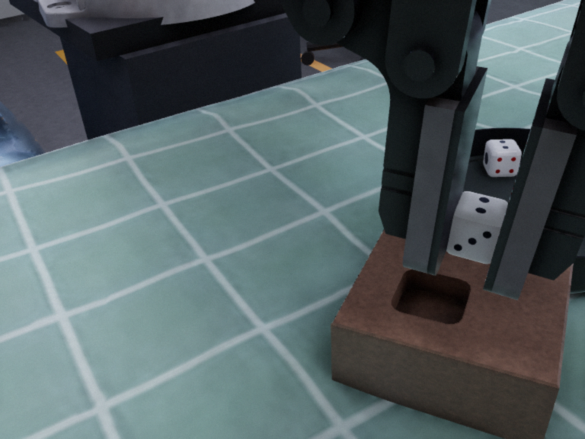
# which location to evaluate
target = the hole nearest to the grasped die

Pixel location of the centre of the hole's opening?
(431, 295)

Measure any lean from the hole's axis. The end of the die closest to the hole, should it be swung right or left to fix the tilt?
It should be swung right.

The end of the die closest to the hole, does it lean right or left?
It leans left.

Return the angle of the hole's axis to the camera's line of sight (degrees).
49.0

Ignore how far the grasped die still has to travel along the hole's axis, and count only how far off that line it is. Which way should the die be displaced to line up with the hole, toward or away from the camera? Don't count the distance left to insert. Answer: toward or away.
away

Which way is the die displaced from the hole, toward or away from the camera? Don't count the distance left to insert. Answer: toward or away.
toward

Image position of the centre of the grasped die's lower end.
(471, 248)

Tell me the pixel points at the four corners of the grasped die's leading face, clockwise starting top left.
(451, 228), (500, 241), (493, 269), (441, 255)

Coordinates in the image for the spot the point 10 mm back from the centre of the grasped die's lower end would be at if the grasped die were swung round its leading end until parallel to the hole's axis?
(477, 210)

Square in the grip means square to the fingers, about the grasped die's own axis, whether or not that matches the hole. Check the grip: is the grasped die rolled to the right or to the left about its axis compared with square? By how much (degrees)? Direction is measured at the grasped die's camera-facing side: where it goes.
0.7 degrees right

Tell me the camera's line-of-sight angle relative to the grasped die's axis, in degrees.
55.0

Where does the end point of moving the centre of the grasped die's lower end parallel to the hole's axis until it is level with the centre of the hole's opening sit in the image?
(461, 312)

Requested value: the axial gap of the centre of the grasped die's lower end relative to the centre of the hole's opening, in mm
19.3
